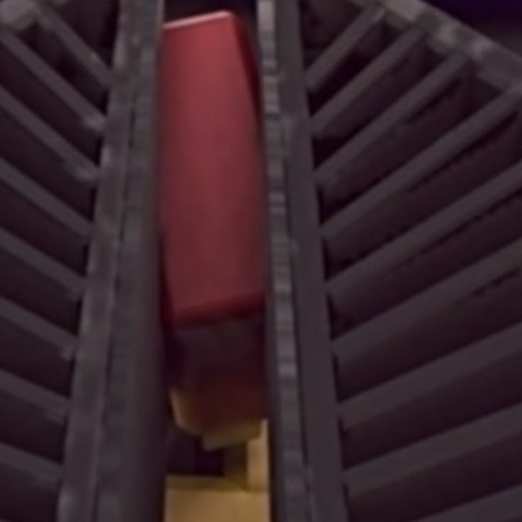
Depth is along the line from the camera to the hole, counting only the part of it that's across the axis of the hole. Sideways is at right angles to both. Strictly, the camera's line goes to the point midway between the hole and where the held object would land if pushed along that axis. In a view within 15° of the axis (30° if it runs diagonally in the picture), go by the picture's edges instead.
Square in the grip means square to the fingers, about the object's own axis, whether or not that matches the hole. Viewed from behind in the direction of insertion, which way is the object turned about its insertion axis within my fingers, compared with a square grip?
Anticlockwise

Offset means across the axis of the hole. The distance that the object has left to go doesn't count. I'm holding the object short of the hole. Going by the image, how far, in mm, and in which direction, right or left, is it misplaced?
1.4 mm, right

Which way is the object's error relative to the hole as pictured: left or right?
Right

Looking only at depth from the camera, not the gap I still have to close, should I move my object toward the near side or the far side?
Toward the near side.

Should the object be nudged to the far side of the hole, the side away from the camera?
No

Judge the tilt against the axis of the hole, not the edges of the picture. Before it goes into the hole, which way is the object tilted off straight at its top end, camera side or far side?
Camera side

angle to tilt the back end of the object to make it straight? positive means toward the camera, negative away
-11°

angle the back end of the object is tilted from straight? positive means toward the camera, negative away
+11°

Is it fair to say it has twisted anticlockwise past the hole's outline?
Yes

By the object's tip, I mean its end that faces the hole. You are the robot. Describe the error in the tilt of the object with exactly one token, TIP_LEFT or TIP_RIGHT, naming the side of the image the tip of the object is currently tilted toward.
TIP_RIGHT

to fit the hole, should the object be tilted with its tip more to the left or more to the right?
left

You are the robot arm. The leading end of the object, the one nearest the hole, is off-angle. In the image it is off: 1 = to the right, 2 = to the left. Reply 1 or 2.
1
